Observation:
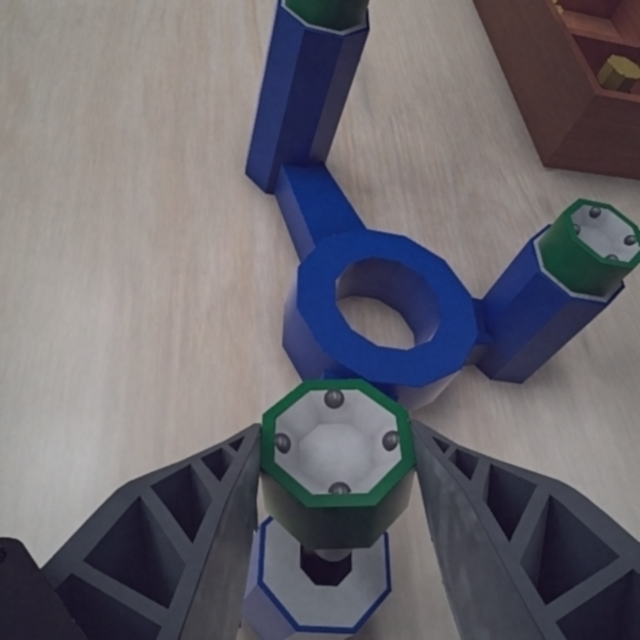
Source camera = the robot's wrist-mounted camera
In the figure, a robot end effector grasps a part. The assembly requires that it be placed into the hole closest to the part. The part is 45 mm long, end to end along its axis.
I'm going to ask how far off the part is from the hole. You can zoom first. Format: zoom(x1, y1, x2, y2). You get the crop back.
zoom(230, 420, 430, 620)
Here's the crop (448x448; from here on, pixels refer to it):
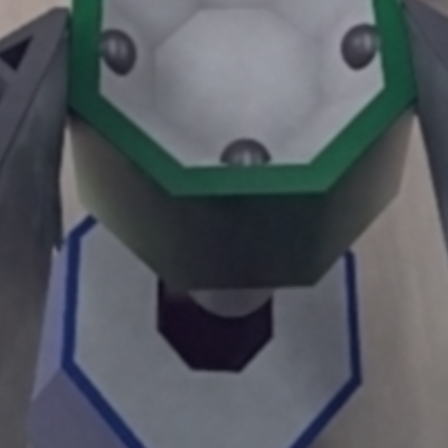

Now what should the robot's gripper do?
Tilt the part's rear end 13.7° to the right and 11.7° toward the bottom of the picture, pivoting on its leading end. Move the part 1.5 mm to the right and 0.6 mm toward the bottom of the picture. Then slide it straight in.
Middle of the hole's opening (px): [215, 307]
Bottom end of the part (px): [230, 274]
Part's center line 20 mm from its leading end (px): [233, 183]
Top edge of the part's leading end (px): [229, 230]
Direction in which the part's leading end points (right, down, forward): [0.00, 0.72, 0.69]
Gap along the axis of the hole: 12.3 mm
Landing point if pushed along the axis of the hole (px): [203, 301]
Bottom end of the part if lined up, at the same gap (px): [243, 281]
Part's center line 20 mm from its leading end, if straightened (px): [283, 224]
